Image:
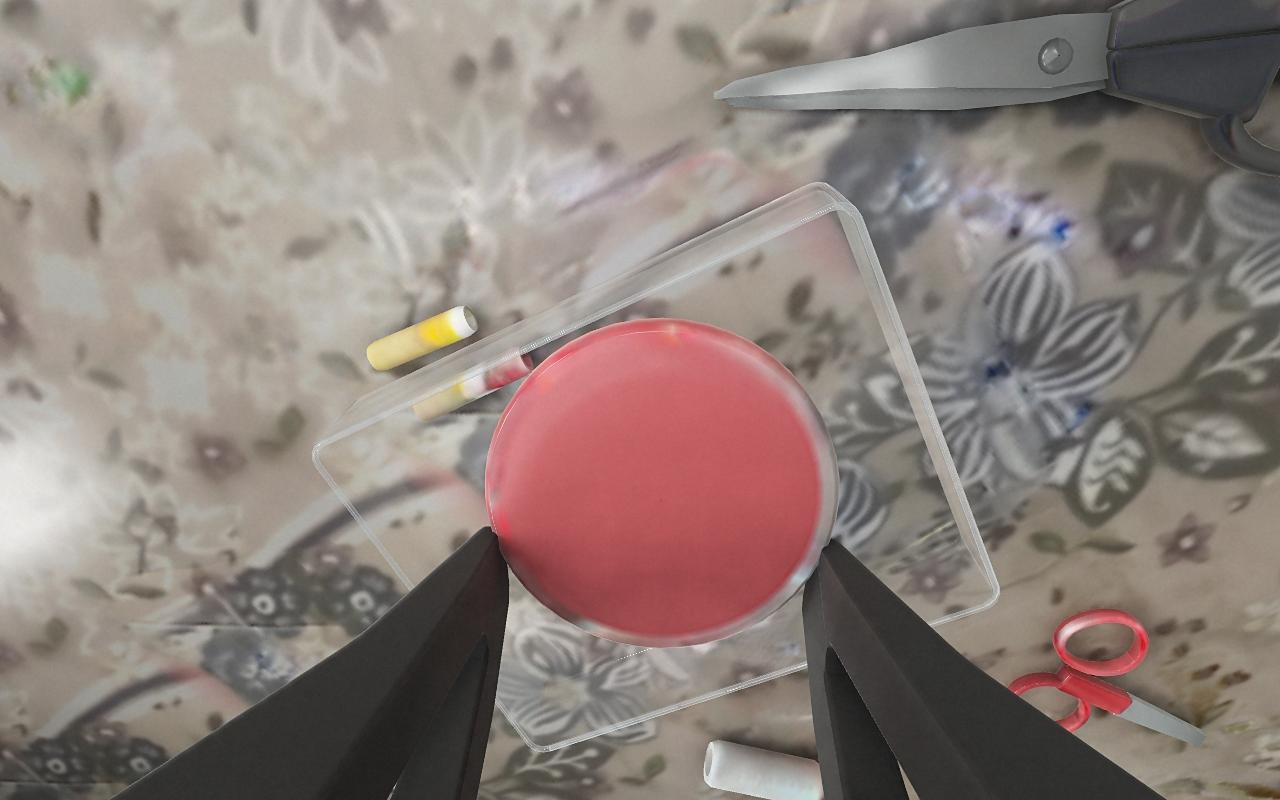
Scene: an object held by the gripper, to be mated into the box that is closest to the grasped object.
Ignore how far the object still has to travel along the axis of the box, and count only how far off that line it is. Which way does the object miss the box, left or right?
left
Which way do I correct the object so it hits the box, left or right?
right
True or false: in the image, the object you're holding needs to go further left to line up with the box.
False
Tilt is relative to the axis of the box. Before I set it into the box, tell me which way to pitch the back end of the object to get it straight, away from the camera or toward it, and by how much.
Away from the camera by 7°
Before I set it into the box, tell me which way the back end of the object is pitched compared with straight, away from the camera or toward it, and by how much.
Toward the camera by 7°
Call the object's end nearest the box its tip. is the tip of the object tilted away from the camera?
yes
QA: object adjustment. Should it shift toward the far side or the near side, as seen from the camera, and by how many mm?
Far side, 25.7 mm
